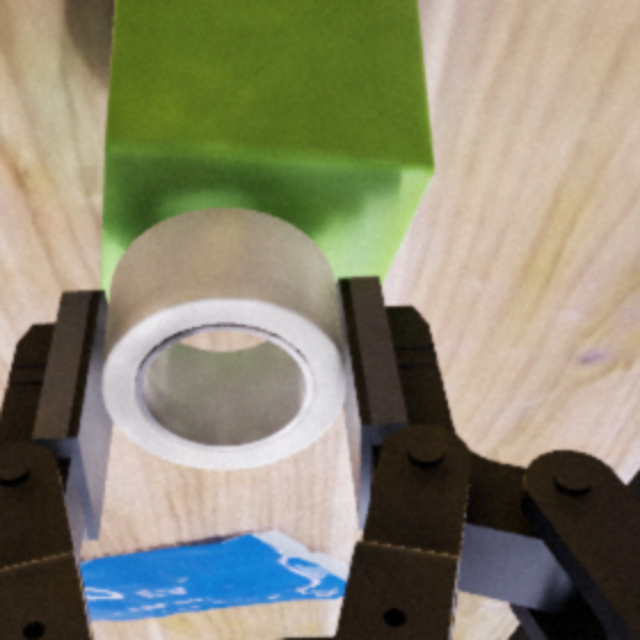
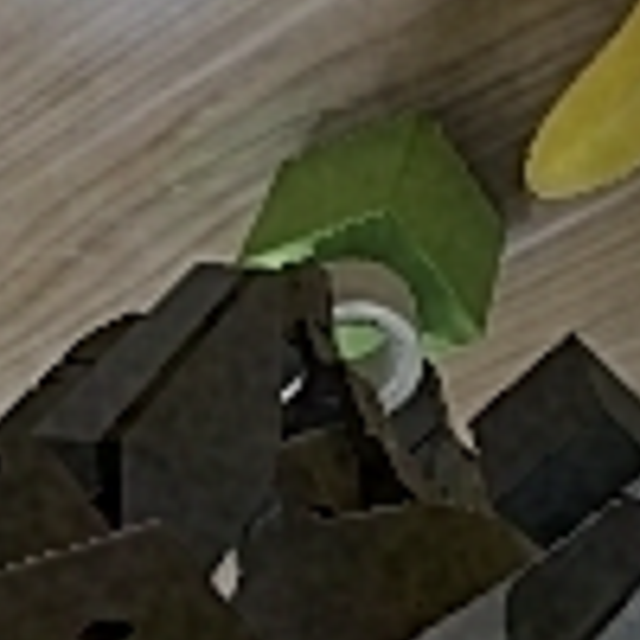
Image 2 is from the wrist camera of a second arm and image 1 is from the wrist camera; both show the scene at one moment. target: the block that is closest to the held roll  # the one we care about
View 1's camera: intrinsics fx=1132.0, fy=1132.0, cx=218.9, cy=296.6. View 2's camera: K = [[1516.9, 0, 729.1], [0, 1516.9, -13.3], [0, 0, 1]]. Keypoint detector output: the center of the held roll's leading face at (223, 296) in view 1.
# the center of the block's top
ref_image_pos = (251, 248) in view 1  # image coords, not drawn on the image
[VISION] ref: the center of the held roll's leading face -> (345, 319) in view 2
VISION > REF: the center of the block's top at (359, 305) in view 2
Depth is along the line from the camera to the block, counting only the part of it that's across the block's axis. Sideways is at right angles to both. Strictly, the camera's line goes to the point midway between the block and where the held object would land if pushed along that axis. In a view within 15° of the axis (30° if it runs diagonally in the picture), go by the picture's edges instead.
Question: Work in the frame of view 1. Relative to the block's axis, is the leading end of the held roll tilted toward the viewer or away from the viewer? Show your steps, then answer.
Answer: If it were straight, the held roll would be seen about 61° from end-on
It's seen about 41° from end-on
Its back end leans 61 - 41 = 20° toward the viewer, so its leading end points away from the viewer
Answer: Away
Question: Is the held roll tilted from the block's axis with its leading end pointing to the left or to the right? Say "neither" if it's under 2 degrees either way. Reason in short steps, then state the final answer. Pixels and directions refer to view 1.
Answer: Leading end at (223, 296)
20 mm back along its center line: (224, 377)
If it were straight, that would be at (222, 401)
The difference has a component of 2.4 px to the right
At about 6.08 px/mm, that's 2.4 / 6.08 = 0.4 mm
Its back end leans asin(0.4 / 20) = 1° that way, so its leading end points to the left
Answer: neither
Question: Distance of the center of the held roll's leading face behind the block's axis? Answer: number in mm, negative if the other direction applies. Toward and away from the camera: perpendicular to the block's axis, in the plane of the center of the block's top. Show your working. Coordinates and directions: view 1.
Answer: View 1: leading end at (223, 296), block at (251, 248)
View 2: leading end at (345, 319), block at (359, 305)
Let g be the gap along the axis, d the offset away from view 1's camera, and s the offset to the right in view 1
s ≈ -5.1 mm
In view 1 it looks 8.5 mm out along the axis: 0.85 g + 0.53 d + 0.01 s = 8.5
In view 2 it looks -2.5 mm across the axis (right is positive): -0.61 d + 0.79 s = -2.5
Solving: g = 11.6 mm, d = -2.5 mm
Answer: -2.5
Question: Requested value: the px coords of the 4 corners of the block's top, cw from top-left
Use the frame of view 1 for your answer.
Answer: (103, 148), (439, 172), (367, 325), (99, 309)
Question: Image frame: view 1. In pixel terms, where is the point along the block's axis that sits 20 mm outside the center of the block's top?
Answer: (252, 345)
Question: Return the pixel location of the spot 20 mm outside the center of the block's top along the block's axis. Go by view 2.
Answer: (342, 355)
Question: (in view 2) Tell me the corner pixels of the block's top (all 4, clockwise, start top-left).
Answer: (229, 268), (388, 210), (485, 341), (332, 393)
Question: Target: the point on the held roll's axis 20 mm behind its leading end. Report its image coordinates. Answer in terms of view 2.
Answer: (348, 359)
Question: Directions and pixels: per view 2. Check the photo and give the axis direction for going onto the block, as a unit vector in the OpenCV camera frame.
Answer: [0.03, -0.52, 0.85]
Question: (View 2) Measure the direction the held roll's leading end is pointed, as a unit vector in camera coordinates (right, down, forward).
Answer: [-0.27, -0.36, 0.89]
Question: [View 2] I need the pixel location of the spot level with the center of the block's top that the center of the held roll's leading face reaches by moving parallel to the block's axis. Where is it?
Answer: (355, 290)
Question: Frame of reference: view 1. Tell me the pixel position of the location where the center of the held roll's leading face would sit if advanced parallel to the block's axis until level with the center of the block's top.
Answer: (223, 240)
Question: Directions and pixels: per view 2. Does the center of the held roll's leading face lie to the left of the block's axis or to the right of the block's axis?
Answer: Left
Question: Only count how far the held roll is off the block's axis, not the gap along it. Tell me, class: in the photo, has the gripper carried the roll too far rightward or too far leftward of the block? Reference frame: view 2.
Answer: It has carried it too far leftward.
